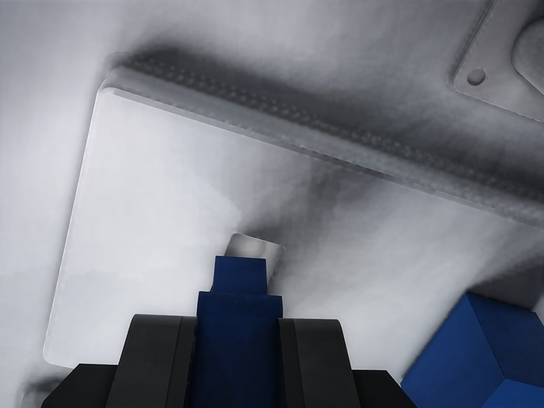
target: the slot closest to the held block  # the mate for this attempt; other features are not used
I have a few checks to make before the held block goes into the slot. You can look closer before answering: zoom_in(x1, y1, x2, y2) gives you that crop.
zoom_in(120, 158, 370, 408)
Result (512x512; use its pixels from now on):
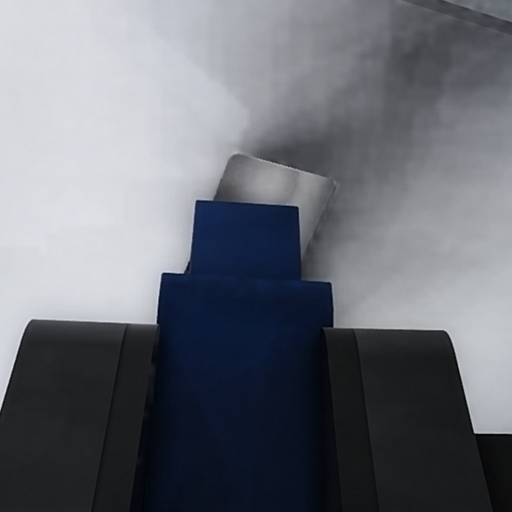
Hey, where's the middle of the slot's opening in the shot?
(239, 272)
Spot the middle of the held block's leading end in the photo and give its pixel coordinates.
(237, 314)
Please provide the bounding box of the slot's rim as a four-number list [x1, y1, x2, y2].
[154, 155, 333, 374]
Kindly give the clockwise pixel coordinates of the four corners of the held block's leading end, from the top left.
(195, 199), (298, 206), (274, 416), (181, 411)
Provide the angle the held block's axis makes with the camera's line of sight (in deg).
39.7°
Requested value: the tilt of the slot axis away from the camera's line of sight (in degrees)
41.6°
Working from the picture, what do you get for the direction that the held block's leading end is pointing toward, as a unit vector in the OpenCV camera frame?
[-0.04, -0.49, 0.87]
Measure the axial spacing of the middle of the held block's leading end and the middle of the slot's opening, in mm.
4 mm
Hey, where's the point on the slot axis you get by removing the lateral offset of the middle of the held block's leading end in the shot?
(237, 310)
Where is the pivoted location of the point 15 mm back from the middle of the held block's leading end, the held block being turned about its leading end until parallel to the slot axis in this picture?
(230, 496)
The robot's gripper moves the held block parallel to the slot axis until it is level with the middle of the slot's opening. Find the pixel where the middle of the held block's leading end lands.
(238, 275)
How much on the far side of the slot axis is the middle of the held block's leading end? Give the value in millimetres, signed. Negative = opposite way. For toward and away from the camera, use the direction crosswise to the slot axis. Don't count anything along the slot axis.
0
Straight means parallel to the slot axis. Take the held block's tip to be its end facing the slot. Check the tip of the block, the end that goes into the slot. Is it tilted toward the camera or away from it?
Away from it
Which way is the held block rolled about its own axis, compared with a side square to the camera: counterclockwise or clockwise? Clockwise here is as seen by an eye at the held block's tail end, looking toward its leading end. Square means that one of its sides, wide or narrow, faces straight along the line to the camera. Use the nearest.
Clockwise
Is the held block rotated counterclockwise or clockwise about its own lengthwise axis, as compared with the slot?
Counterclockwise
